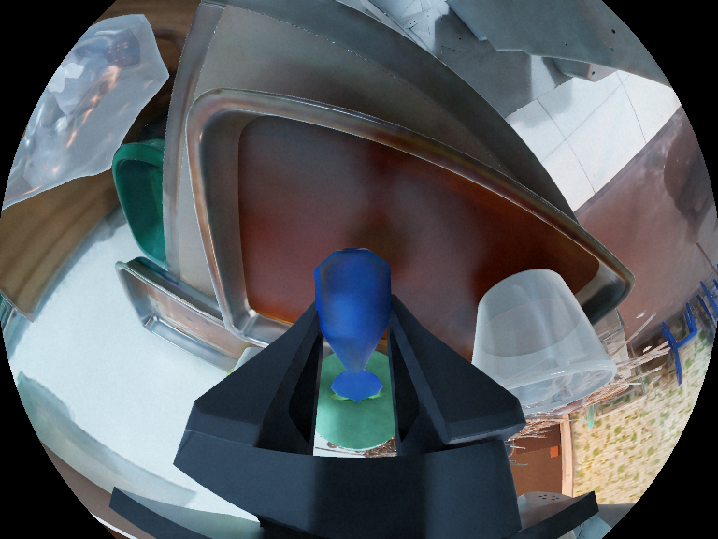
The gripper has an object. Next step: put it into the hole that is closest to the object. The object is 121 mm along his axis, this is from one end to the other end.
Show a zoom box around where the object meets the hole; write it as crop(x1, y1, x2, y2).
crop(280, 250, 470, 440)
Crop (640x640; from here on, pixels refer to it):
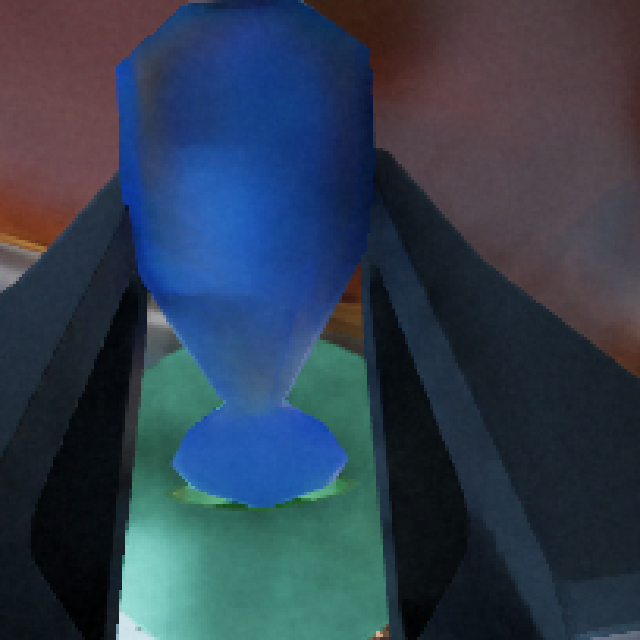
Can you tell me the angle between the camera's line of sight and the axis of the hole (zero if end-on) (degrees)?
14
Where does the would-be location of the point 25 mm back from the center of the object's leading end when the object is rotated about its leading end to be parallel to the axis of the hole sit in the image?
[258, 469]
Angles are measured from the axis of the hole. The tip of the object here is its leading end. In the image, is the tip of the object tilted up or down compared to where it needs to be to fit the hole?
down
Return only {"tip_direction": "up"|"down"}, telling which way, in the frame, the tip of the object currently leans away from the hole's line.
{"tip_direction": "down"}
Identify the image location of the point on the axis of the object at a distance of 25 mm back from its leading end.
[260, 450]
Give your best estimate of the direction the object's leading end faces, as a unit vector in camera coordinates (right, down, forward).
[0.01, 0.79, 0.62]
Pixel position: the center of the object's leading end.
[262, 500]
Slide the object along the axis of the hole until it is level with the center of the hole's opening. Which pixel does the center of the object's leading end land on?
[262, 507]
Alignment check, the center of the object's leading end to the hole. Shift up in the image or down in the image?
Up
